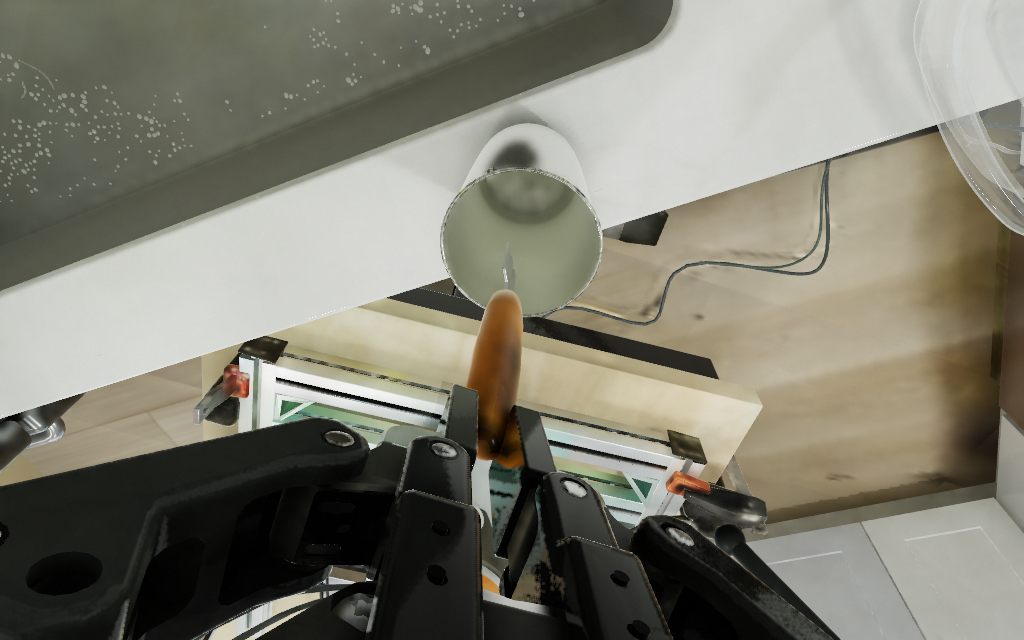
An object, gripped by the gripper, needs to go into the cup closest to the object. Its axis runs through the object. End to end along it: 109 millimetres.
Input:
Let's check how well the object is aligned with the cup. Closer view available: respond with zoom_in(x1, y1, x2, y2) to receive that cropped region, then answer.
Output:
zoom_in(350, 80, 700, 430)
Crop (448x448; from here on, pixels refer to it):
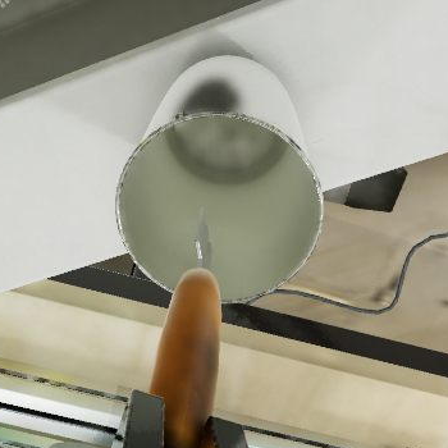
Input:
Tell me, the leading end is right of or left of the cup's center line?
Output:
Left
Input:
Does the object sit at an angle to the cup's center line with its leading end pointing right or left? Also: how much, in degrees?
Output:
Right, 1°
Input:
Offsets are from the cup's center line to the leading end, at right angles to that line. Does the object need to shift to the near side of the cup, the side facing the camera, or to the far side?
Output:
near
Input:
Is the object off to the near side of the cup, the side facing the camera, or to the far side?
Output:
far
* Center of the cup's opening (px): (218, 215)
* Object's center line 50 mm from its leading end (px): (193, 310)
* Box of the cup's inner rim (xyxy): [119, 118, 318, 300]
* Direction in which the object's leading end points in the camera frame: [0.07, -0.51, 0.85]
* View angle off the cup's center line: 25°
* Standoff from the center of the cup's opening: 1.2 mm
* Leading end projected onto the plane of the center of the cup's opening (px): (206, 227)
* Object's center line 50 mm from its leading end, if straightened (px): (196, 311)
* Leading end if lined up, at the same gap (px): (218, 217)
